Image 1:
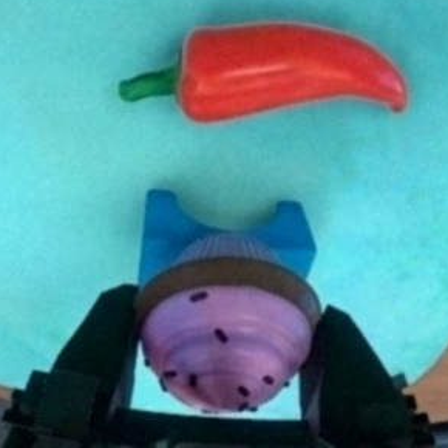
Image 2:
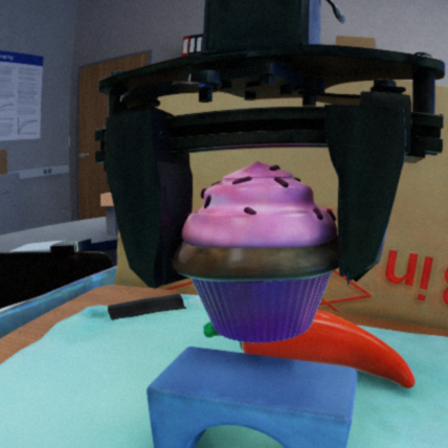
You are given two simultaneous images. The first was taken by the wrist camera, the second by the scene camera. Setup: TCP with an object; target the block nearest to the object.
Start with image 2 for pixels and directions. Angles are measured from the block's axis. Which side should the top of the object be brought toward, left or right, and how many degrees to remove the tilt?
Right, 4°
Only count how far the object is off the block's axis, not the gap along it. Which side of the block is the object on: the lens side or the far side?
the far side
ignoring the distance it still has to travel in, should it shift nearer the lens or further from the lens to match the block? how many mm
nearer the lens, 14.7 mm
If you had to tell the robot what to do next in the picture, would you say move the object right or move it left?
I'd say move it left.
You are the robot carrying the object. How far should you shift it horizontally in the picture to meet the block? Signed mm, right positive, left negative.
-1.1 mm
